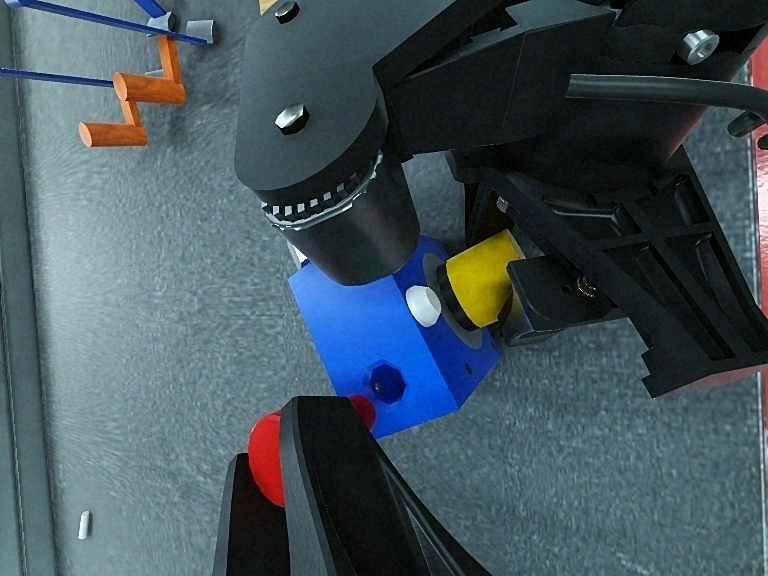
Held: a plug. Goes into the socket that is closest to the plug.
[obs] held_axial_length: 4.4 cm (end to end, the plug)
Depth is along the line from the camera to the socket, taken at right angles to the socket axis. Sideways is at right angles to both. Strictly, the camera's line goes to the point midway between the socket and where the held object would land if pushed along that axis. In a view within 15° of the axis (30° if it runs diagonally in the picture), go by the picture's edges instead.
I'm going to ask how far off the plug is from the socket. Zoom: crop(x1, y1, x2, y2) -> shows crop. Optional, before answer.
crop(240, 320, 460, 540)
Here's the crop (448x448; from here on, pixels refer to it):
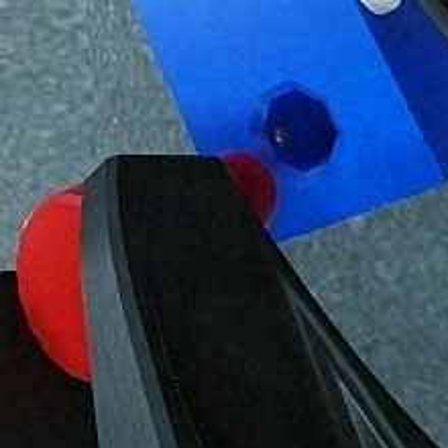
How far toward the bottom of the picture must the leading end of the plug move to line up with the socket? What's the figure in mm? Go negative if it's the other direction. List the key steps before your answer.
Leading end at (251, 185), socket at (294, 133)
Gap along the axis ≈ 17.7 mm
Pushed straight in, it lands at (295, 155)
Its miss has a component of 18.8 px toward the bottom of the picture
Scale that way ≈ 4.79 px/mm
Offset = 18.8 / 4.79 = 3.9 mm
Answer: -3.9
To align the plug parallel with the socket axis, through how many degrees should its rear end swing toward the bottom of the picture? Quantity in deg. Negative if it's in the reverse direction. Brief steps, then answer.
Leading end at (251, 185)
30 mm back along its center line: (143, 249)
If it were straight, that would be at (148, 255)
The difference has a component of 7.8 px toward the top of the picture
At about 6.66 px/mm, that's 7.8 / 6.66 = 1.2 mm
Its rear end leans asin(1.2 / 30) = 2° that way, so its leading end points toward the bottom of the picture
Answer: 2
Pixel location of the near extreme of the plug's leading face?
(275, 170)
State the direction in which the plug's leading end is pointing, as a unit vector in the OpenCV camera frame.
[0.51, -0.02, 0.86]
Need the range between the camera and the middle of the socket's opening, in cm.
15.6 cm
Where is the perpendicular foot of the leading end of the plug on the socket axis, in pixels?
(250, 161)
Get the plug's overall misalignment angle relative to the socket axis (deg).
2
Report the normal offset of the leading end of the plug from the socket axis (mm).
4.8
